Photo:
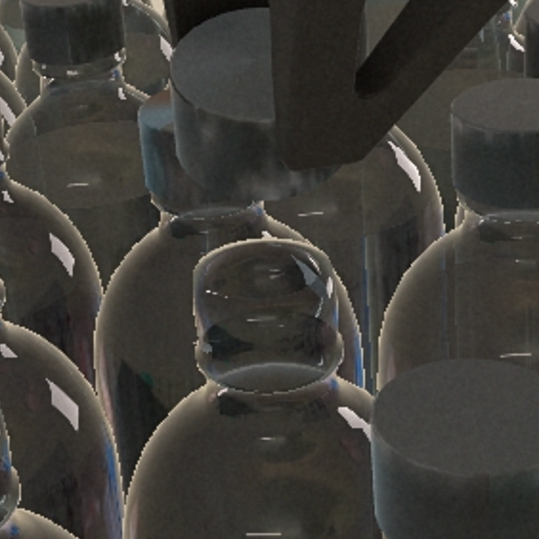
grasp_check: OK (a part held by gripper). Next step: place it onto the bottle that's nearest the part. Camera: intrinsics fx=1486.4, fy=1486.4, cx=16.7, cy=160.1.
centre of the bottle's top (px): (262, 270)
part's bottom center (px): (261, 141)
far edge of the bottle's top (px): (259, 237)
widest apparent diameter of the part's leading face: 174 px
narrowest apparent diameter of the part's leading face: 115 px
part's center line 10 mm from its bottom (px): (259, 94)
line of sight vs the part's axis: 48°
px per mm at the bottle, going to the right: 5.7
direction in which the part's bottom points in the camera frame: [0.15, 0.73, 0.66]
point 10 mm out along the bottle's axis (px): (257, 220)
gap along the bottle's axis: 29.2 mm
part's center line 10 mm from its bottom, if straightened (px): (257, 84)
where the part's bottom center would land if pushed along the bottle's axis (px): (274, 295)
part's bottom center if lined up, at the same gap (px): (249, 119)
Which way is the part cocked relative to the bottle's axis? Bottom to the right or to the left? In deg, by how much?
left, 1°
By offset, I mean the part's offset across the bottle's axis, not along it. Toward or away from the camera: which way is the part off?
Toward the camera
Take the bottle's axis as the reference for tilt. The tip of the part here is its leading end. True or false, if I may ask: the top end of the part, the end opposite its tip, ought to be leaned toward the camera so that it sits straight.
False
